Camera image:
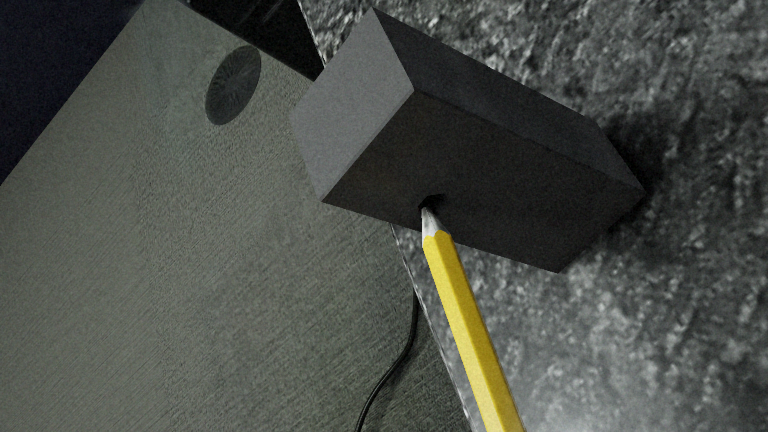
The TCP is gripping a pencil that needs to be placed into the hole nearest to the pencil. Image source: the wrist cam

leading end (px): (425, 208)
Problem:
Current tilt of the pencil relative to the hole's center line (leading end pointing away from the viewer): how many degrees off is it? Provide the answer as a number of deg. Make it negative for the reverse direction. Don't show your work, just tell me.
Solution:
1.4
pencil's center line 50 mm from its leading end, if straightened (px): (508, 387)
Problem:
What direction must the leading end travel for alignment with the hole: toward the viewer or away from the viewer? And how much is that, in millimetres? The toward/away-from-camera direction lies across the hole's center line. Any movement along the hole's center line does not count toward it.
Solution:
away, 2 mm
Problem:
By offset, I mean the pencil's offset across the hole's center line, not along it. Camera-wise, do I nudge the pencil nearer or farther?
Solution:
farther
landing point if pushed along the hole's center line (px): (423, 204)
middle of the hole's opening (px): (433, 205)
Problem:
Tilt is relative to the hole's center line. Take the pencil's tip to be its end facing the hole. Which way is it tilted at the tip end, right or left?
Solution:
right
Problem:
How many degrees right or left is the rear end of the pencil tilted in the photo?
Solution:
3.7° left.
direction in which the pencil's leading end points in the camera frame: [-0.23, -0.73, 0.64]
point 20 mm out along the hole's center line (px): (463, 268)
